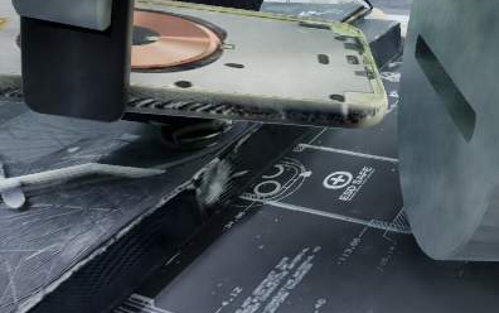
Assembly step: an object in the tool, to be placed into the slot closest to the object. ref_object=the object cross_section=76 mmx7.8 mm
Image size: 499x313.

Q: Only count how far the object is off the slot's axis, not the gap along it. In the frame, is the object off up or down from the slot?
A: up
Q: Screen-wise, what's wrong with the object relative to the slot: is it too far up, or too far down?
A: It's too far up on the screen.
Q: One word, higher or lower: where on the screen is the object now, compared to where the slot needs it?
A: higher
